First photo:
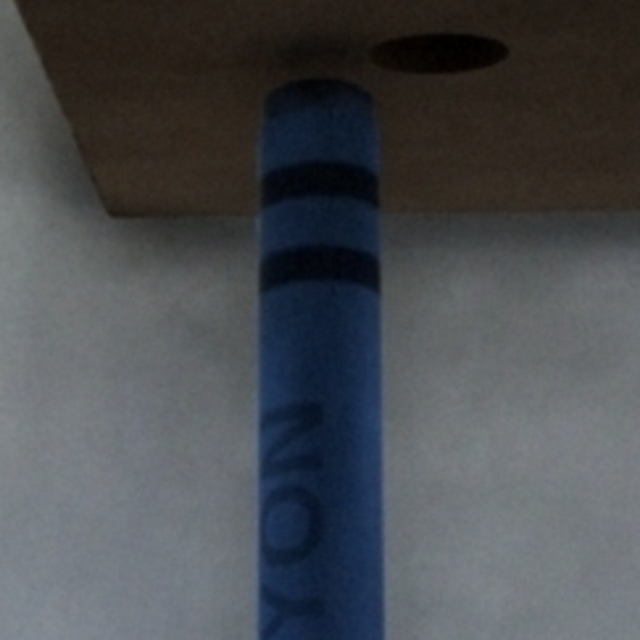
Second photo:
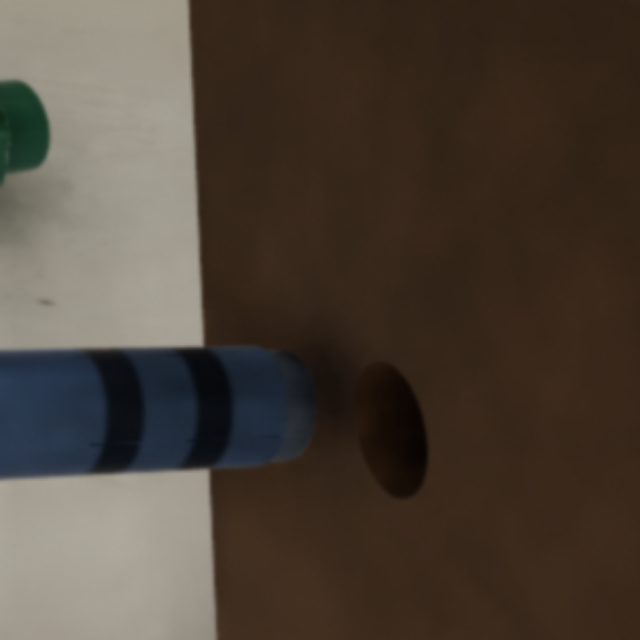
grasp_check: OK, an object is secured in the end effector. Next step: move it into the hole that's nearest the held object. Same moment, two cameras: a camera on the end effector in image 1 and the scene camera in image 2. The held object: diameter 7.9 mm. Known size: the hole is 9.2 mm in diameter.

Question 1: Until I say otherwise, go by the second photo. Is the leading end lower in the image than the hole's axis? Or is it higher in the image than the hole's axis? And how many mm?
3.0 mm higher
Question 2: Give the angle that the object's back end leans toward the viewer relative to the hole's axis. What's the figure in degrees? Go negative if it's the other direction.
5
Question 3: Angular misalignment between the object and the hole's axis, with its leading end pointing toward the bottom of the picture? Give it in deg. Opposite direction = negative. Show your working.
Leading end at (291, 405)
10 mm back along its center line: (144, 409)
If it were straight, that would be at (142, 434)
The difference has a component of 23.5 px toward the top of the picture
At about 15.75 px/mm, that's 23.5 / 15.75 = 1.5 mm
Its back end leans asin(1.5 / 10) = 9° that way, so its leading end points toward the bottom of the picture
=> 9
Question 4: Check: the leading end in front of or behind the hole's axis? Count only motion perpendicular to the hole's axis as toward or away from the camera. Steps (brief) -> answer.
The second photo: leading end at (291, 405), hole at (390, 430)
The first photo: leading end at (318, 98), hole at (437, 54)
Let g be the gap along the axis, d the offset away from the second photo's camera, and s the offset downward in the second photo
s ≈ -3.0 mm
In the second photo it looks 5.8 mm out along the axis: 0.89 g + 0.46 d = 5.8
In the first photo it looks -7.7 mm across the axis (right is positive): -0.93 d + 0.37 s = -7.7
Solving: g = 2.9 mm, d = 7.1 mm
=> behind
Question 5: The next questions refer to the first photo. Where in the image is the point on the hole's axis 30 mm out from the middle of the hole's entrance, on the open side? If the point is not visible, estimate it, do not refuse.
(434, 507)
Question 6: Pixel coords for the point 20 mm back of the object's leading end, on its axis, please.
(319, 384)
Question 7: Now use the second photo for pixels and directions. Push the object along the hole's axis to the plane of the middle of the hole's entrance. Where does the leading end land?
(331, 397)
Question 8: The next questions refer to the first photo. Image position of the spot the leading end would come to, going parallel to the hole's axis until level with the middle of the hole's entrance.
(318, 56)
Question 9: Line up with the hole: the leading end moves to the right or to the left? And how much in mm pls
7.7 mm right
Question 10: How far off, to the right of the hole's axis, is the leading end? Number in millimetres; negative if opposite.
-7.7
